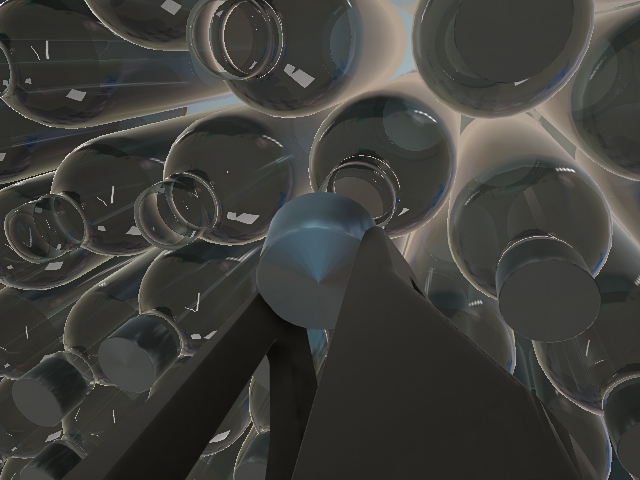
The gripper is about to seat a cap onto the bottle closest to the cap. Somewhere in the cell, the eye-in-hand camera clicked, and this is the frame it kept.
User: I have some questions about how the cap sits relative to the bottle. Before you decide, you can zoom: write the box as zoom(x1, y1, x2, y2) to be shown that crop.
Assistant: zoom(210, 80, 470, 340)
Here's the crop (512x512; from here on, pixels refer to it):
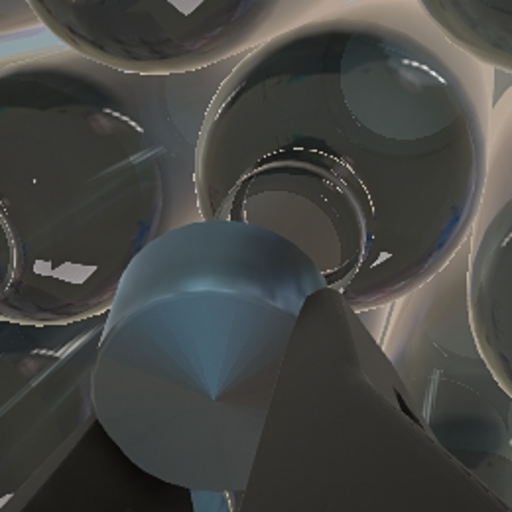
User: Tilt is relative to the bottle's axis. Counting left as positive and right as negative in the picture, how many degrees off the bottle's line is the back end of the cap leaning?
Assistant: -12°
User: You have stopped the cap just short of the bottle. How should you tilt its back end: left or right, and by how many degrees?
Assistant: Left, 12°
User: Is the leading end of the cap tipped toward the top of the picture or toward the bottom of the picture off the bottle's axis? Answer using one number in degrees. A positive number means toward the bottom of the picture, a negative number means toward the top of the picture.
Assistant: -9
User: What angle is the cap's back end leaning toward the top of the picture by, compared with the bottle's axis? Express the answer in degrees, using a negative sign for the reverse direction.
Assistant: -9
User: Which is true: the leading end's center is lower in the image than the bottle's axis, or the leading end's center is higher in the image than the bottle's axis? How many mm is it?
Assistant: higher, 2.2 mm
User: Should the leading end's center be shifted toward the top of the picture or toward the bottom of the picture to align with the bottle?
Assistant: down
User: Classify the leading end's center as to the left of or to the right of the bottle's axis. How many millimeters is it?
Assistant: right, 0.6 mm
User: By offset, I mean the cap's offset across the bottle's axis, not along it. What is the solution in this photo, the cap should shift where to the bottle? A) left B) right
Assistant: A
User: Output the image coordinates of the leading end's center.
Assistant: (223, 320)
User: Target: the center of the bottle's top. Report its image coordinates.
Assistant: (279, 251)
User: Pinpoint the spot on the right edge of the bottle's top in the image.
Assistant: (355, 257)
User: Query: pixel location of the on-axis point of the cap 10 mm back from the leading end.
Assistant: (218, 364)
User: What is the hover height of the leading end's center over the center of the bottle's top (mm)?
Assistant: 36.3 mm
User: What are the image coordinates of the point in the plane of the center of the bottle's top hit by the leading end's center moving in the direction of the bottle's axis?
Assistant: (283, 238)
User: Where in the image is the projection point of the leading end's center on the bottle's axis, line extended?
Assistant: (218, 336)
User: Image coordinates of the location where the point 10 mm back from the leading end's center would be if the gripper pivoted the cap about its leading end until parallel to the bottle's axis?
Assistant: (200, 351)
